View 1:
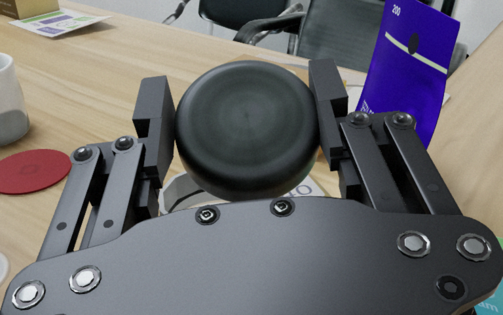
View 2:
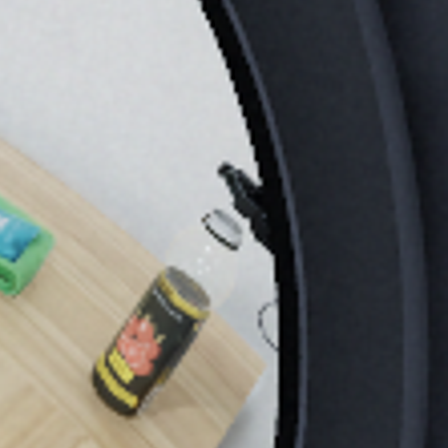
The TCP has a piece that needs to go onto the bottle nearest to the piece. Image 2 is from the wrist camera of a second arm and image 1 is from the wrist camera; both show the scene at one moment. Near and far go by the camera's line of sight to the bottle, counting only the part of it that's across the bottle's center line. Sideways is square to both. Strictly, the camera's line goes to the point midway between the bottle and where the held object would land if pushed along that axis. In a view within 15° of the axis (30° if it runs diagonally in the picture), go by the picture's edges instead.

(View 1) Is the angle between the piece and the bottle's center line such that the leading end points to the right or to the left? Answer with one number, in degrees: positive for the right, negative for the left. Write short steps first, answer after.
Leading end at (248, 138)
10 mm back along its center line: (247, 120)
If it were straight, that would be at (248, 107)
The difference has a component of 1.9 px to the left
At about 3.58 px/mm, that's 1.9 / 3.58 = 0.5 mm
Its rear end leans asin(0.5 / 10) = 3° that way, so its leading end points to the right
=> 3

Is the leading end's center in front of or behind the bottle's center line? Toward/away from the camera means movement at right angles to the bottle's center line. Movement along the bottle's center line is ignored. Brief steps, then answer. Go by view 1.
View 1: leading end at (248, 138), bottle at (215, 194)
View 2: leading end at (232, 196), bottle at (228, 221)
Let g be the gap along the axis, d the offset away from view 1's camera, and s the offset to the right in view 1
s ≈ 10.4 mm
In view 1 it looks 16.0 mm out along the axis: 0.81 g + 0.59 d - 0.02 s = 16.0
In view 2 it looks 20.4 mm out along the axis: 0.96 g - 0.16 d + 0.24 s = 20.4
Solving: g = 18.9 mm, d = 1.5 mm
=> behind

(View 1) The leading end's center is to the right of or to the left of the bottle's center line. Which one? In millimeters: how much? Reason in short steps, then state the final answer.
Leading end at (248, 138), bottle at (215, 194)
Gap along the axis ≈ 18.9 mm
Pushed straight on, it lands at (248, 190)
Its miss has a component of 33.5 px to the right
Scale that way ≈ 3.21 px/mm
Offset = 33.5 / 3.21 = 10.4 mm
=> right, 10.4 mm

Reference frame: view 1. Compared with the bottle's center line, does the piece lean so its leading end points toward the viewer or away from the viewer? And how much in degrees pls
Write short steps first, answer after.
If it were straight, the piece would be seen about 60° from end-on
It's seen about 29° from end-on
Its rear end leans 60 - 29 = 31° toward the viewer, so its leading end points away from the viewer
=> away, 31 degrees

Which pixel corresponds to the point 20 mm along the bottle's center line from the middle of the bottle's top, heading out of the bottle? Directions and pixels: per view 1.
(212, 138)

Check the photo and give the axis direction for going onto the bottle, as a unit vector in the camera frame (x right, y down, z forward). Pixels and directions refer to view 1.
[0.00, 0.85, 0.53]

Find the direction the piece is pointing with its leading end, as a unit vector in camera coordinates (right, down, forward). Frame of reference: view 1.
[0.03, 0.44, 0.90]

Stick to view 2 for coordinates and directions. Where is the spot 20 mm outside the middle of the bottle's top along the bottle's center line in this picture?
(238, 203)

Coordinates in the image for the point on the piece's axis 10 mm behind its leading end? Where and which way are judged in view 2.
(241, 192)

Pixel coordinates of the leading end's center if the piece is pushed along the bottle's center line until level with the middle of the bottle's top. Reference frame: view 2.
(223, 213)

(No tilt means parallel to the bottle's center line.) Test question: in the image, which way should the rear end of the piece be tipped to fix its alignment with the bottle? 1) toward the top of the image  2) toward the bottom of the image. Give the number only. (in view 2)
1

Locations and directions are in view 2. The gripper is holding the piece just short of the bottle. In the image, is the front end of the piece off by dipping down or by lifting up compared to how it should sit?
up
